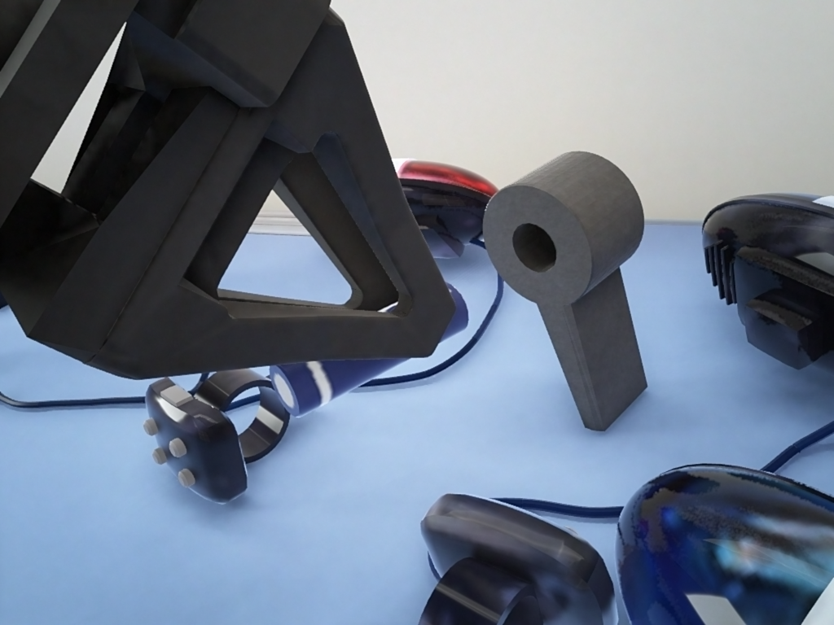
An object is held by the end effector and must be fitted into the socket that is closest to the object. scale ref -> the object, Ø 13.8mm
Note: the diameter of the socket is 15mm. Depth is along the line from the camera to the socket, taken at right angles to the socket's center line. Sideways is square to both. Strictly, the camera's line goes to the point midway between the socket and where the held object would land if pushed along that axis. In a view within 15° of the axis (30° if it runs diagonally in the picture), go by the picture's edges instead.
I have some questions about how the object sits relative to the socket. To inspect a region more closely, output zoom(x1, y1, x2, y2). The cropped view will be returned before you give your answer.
zoom(210, 60, 610, 460)
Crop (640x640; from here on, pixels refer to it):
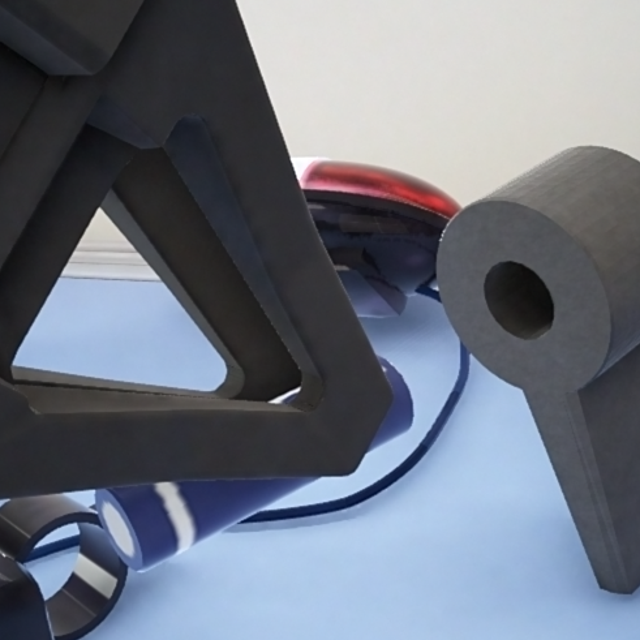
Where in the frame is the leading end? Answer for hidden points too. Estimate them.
(392,391)
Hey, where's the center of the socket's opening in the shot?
(518,301)
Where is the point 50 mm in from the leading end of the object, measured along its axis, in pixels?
(118,528)
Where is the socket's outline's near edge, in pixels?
(544,282)
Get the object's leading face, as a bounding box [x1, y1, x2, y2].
[364, 350, 421, 430]
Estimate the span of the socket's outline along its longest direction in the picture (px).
86 px
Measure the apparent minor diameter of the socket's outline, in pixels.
61 px
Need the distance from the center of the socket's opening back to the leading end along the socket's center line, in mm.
32.2 mm
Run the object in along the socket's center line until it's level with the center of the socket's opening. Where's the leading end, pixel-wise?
(512,307)
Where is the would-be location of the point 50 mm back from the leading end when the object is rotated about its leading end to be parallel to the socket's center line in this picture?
(147,560)
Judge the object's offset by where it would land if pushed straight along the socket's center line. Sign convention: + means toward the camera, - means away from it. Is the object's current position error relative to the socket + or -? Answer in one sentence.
The error is -.
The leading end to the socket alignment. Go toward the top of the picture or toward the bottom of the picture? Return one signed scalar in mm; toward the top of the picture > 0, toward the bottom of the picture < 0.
0.4
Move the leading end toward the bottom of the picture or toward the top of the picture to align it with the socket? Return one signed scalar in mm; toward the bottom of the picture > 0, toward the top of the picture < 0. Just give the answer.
-0.4
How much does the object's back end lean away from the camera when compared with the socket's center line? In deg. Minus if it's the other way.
4
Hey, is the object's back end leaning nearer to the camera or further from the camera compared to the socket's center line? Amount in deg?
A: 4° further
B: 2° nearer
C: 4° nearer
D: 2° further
A
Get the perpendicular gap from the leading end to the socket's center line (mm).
2.2 mm
